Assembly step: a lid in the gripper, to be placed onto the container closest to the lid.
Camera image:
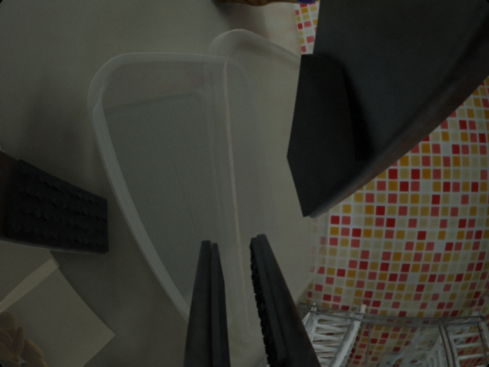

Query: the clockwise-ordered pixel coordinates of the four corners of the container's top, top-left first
[79, 56], [245, 59], [282, 248], [212, 351]

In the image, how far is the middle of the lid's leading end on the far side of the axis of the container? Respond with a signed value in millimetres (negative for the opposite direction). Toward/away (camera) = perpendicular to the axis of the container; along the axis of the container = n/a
22.3

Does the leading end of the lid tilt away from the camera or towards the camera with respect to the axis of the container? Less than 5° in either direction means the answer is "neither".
away

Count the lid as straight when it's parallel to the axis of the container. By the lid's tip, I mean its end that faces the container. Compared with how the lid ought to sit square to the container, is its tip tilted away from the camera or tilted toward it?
Away from the camera

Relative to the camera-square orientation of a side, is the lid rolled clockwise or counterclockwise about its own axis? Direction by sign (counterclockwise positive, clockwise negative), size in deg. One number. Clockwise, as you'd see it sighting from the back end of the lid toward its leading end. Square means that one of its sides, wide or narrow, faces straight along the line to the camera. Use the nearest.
22

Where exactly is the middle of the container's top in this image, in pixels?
[227, 199]

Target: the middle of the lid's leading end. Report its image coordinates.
[293, 199]

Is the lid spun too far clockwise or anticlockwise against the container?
clockwise

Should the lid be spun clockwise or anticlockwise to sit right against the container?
anticlockwise

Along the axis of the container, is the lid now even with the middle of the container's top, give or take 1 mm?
no

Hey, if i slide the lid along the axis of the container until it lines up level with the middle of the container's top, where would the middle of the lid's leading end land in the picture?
[247, 196]

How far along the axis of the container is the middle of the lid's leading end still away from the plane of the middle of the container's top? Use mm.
32.5 mm

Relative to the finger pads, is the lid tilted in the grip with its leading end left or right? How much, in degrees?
Unclear from this view: probably between 81° left and 34° left. A closer look or another angle would help.

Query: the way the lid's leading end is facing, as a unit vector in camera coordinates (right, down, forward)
[-0.75, -0.12, 0.65]

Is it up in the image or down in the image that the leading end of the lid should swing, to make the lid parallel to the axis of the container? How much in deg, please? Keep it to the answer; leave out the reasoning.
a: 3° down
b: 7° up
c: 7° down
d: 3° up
c

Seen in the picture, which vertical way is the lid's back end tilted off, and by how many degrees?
Down, 7°
